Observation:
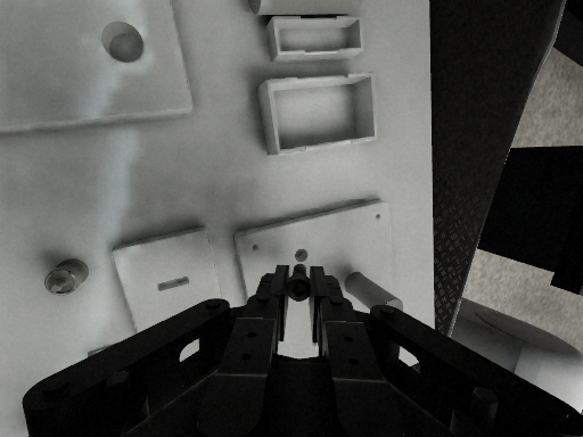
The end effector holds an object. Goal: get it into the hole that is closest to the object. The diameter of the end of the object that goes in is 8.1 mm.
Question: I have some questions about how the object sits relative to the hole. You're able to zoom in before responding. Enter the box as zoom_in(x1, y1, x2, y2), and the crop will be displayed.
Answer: zoom_in(250, 190, 370, 310)
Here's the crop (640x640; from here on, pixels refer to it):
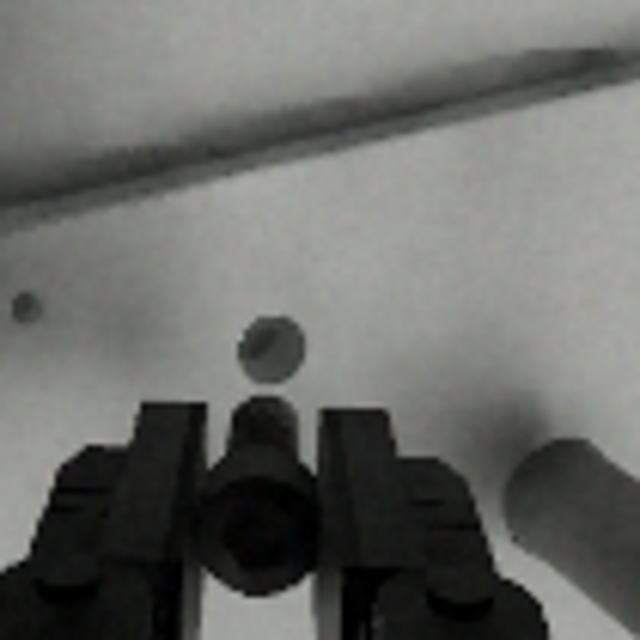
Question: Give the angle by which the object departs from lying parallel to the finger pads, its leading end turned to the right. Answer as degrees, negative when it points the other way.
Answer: +1
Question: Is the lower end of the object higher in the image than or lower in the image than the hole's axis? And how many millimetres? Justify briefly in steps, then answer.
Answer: Leading end at (264, 427), hole at (272, 350)
Gap along the axis ≈ 12.9 mm
Pushed straight in, it lands at (226, 389)
Its miss has a component of 33.1 px toward the bottom of the picture
Scale that way ≈ 7.7 px/mm
Offset = 33.1 / 7.7 = 4.3 mm
Answer: 4.3 mm lower
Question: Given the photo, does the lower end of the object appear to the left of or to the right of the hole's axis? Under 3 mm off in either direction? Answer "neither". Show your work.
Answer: Leading end at (264, 427), hole at (272, 350)
Gap along the axis ≈ 12.9 mm
Pushed straight in, it lands at (226, 389)
Its miss has a component of 45.6 px to the left
Scale that way ≈ 7.66 px/mm
Offset = 45.6 / 7.66 = 6.0 mm
Answer: left
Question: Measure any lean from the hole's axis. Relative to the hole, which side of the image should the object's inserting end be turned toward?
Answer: Left
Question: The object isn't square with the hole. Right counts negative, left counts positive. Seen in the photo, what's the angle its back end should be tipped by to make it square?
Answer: -22°
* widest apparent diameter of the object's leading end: 71 px
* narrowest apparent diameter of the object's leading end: 66 px
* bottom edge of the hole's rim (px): (272, 384)
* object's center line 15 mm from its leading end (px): (262, 481)
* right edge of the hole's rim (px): (305, 346)
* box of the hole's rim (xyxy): [238, 316, 305, 385]
